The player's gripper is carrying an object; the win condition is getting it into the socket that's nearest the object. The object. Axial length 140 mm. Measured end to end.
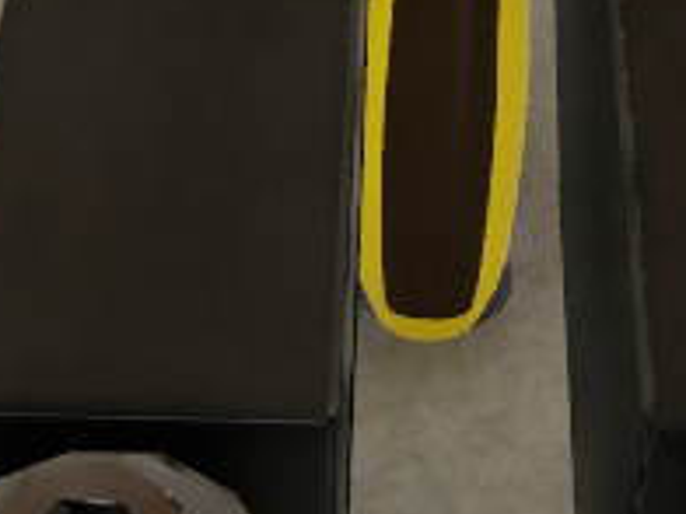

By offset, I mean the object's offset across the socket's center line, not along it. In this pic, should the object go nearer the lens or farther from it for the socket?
Farther
